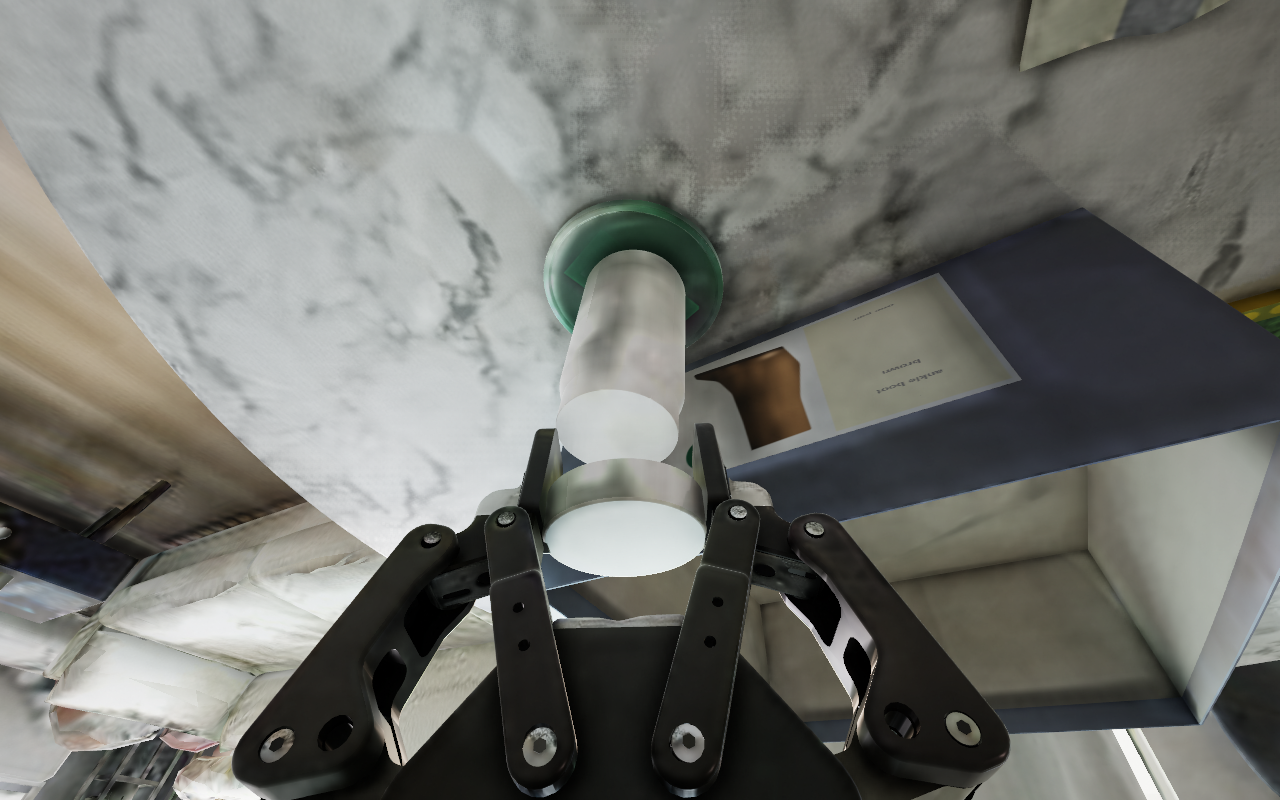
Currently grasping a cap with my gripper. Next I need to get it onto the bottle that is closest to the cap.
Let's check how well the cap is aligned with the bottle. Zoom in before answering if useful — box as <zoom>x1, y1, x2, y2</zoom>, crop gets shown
<zoom>470, 320, 760, 610</zoom>
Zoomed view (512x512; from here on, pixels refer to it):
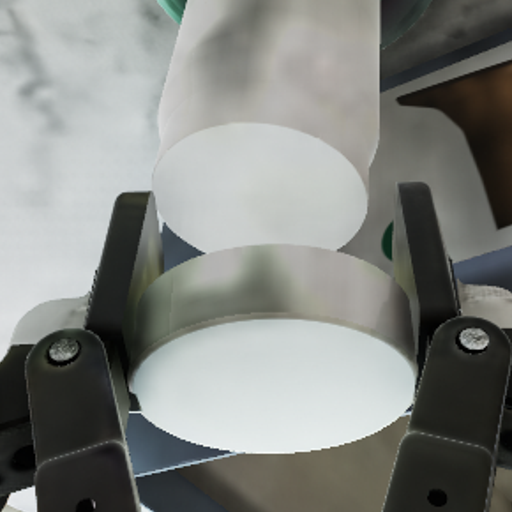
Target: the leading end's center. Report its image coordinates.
(274, 325)
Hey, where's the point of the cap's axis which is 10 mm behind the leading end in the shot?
(274, 376)
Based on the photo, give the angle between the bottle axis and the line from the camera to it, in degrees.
49°
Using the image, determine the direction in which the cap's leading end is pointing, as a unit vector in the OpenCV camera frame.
[-0.02, -0.73, 0.68]
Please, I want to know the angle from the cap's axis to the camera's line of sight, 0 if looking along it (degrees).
59°
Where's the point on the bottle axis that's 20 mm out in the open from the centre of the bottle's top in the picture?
(248, 282)
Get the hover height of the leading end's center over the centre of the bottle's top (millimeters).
27.7 mm
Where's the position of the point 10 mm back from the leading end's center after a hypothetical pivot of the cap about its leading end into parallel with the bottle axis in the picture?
(269, 374)
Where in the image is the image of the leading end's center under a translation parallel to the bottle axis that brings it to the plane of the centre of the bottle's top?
(286, 208)
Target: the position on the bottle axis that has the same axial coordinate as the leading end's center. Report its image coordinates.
(243, 317)
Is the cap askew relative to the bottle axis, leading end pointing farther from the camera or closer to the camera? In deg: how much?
Closer, 2°
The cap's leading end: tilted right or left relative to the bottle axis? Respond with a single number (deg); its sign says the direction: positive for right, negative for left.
-6
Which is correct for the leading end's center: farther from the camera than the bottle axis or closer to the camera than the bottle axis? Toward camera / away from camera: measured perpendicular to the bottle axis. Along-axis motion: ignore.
Farther
